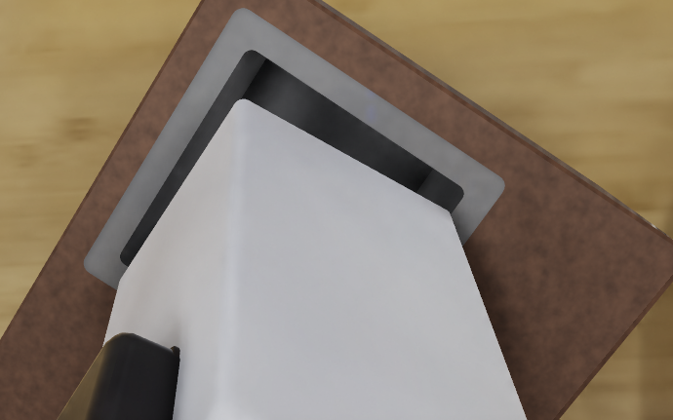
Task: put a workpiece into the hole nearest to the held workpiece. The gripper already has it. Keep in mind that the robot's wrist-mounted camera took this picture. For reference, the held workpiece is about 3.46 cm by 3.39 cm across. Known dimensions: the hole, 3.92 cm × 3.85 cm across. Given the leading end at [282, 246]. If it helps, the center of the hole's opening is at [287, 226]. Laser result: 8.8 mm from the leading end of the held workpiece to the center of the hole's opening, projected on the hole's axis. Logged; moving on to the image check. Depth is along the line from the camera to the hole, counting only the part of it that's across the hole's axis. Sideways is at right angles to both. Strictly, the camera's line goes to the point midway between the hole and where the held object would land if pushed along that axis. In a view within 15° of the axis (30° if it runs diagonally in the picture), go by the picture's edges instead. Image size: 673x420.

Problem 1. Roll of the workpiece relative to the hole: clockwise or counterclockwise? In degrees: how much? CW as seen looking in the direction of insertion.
0°
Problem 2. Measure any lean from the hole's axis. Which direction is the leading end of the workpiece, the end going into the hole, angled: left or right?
left
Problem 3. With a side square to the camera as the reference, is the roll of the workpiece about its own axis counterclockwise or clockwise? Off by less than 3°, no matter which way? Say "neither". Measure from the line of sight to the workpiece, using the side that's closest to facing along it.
clockwise
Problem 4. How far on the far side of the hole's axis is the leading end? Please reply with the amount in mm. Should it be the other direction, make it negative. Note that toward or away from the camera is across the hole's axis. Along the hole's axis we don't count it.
+0.4
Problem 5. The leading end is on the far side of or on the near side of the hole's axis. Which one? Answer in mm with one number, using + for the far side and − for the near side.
+0.4
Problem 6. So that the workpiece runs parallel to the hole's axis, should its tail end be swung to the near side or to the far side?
near side
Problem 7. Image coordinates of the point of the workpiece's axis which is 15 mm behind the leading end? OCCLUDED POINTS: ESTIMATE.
[285, 318]
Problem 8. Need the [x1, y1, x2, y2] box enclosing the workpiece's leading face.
[117, 92, 452, 367]
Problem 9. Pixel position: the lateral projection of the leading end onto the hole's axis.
[280, 242]
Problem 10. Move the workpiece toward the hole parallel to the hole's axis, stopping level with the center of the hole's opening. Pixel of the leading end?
[289, 229]
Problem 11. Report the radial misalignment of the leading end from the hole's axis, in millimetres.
0.6 mm
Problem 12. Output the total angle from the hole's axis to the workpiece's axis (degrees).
21°
